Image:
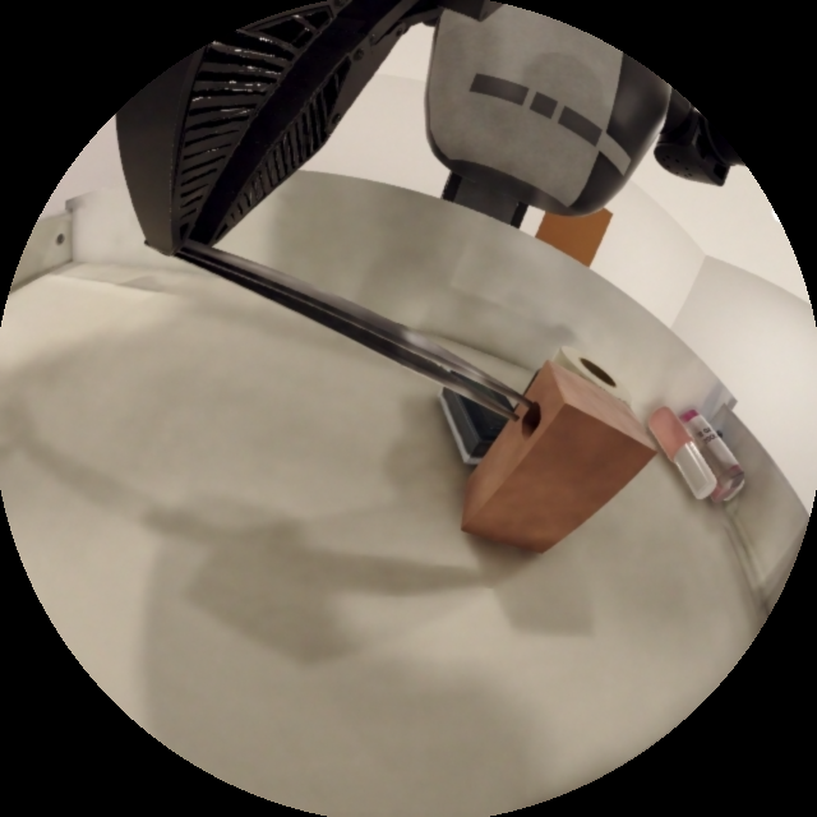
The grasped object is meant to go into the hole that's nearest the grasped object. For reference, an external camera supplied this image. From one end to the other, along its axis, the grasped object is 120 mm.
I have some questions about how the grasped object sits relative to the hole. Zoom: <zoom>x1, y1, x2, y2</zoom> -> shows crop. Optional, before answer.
<zoom>410, 360, 550, 500</zoom>
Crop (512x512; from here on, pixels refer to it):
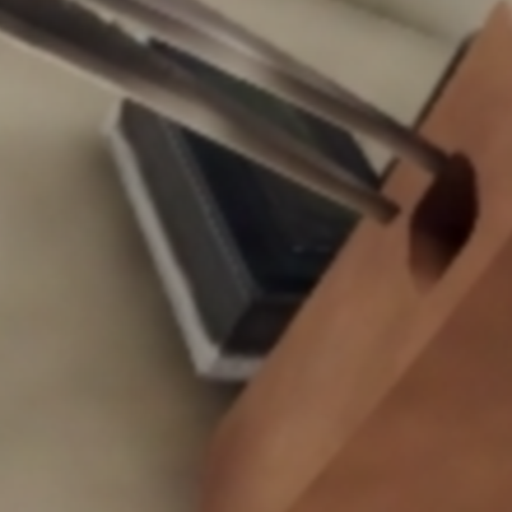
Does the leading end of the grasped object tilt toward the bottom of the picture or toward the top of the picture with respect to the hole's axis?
down
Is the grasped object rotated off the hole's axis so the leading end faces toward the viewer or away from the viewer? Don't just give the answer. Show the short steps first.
If it were straight, the grasped object would be seen about 69° from end-on
It's seen about 55° from end-on
Its rear end leans 69 - 55 = 14° toward the viewer, so its leading end points away from the viewer
So: away
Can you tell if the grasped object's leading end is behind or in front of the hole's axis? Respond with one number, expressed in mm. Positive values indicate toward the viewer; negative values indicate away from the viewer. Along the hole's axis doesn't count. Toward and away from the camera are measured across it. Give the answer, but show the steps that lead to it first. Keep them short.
Leading end at (416, 190), hole at (441, 221)
Gap along the axis ≈ 2.5 mm
Pushed straight in, it lands at (443, 202)
Its miss has a component of 5.1 px away from the viewer
Scale that way ≈ 4.98 px/mm
Offset = 5.1 / 4.98 = 1.0 mm
So: -1.0
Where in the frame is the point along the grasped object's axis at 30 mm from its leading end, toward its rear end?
(82, 3)
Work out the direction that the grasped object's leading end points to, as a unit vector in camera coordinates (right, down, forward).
[0.88, 0.42, 0.24]
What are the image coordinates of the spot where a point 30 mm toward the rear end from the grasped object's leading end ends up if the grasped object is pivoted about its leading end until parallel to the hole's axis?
(53, 37)
